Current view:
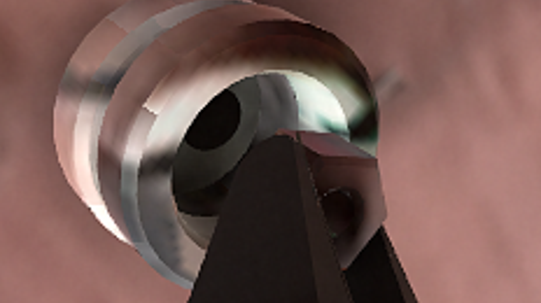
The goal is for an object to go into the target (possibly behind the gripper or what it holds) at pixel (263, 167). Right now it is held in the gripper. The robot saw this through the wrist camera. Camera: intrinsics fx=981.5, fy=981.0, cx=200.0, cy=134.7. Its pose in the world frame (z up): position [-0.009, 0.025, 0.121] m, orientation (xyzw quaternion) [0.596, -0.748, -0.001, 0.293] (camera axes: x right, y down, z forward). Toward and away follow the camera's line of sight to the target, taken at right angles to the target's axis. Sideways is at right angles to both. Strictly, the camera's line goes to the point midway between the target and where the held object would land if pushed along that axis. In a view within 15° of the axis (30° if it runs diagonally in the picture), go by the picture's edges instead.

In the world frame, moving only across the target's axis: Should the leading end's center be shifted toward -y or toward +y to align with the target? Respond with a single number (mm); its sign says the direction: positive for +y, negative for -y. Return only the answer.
-0.9

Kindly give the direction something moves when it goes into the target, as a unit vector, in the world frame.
[0.00, 0.00, -1.00]

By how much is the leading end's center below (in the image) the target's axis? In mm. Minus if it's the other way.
-0.4

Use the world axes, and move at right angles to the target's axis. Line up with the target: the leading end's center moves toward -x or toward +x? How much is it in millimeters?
1.7 mm -x

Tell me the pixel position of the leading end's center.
[289, 183]

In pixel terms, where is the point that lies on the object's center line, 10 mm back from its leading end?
[336, 217]

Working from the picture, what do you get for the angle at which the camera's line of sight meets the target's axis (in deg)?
38

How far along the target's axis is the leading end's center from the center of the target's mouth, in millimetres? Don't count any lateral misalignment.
8.3 mm

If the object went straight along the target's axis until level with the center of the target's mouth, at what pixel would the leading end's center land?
[255, 157]

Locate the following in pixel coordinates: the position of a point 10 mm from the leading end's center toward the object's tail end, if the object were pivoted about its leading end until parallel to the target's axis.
[335, 218]

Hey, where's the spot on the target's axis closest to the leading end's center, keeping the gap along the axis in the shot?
[297, 193]
